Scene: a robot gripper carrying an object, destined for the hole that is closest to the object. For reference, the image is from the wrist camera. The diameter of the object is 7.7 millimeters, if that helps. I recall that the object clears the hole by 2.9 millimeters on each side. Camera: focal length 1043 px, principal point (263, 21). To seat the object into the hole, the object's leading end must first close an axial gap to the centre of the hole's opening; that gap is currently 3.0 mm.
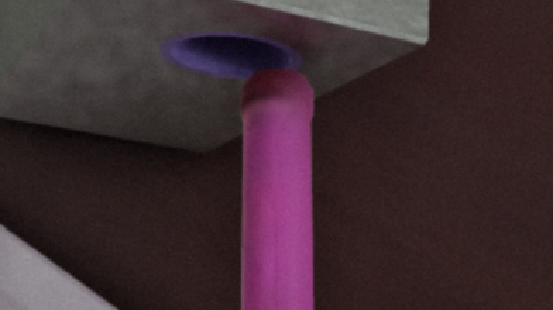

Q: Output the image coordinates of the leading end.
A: (276, 77)

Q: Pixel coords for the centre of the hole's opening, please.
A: (231, 56)

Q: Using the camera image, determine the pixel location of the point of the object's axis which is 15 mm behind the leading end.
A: (277, 216)

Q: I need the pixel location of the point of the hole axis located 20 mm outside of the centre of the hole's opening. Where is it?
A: (215, 237)

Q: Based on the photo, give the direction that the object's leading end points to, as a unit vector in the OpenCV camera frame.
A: [0.00, -0.93, 0.36]

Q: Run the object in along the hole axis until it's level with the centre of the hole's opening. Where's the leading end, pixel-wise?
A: (278, 51)

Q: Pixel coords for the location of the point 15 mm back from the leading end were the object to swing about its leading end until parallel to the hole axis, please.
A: (267, 216)

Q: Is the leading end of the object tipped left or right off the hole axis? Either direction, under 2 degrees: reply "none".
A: left

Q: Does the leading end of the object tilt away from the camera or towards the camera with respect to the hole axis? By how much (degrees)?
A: 0 degrees

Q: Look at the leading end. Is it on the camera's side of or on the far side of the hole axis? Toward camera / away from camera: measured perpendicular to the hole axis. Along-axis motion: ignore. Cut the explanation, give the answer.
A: camera's side

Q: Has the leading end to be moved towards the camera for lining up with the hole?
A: no

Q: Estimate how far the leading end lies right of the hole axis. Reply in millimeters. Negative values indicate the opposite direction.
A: 5.2
